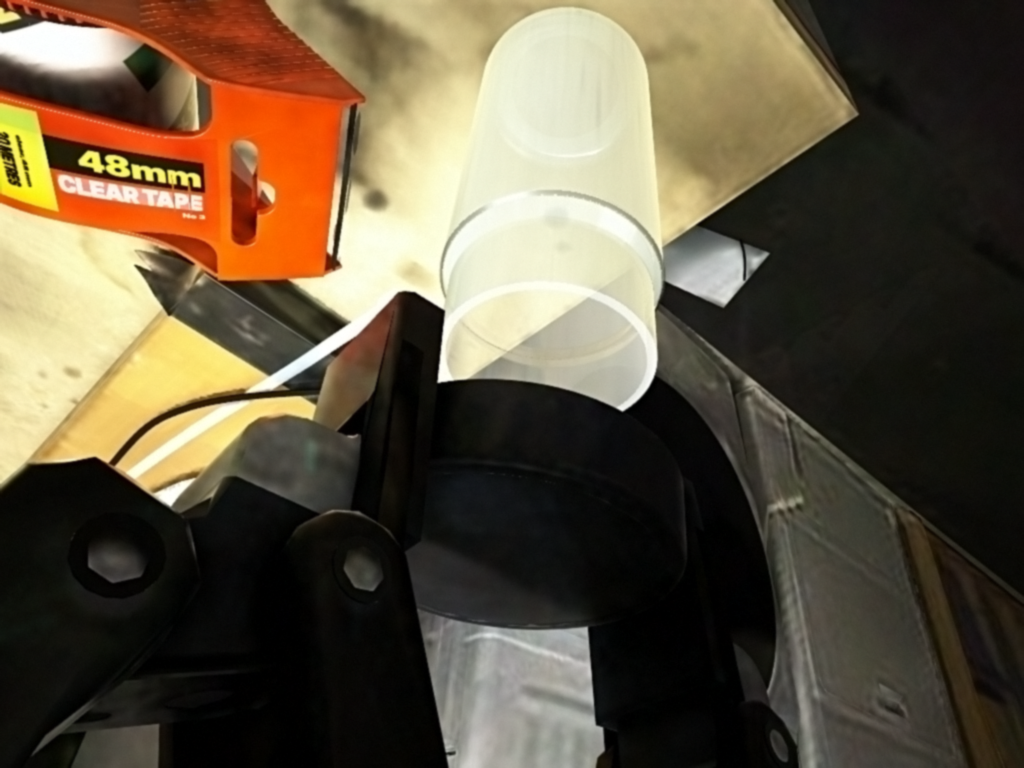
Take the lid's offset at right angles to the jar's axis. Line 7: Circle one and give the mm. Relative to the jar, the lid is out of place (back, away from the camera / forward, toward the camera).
Forward, toward the camera, 6.3 mm

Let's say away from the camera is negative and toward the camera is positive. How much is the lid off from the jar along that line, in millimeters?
+6.3 mm

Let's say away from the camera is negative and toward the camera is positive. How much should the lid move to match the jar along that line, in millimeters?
-6.3 mm

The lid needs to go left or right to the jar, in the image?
Right

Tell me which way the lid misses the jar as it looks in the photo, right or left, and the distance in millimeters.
Left, 4.1 millimeters
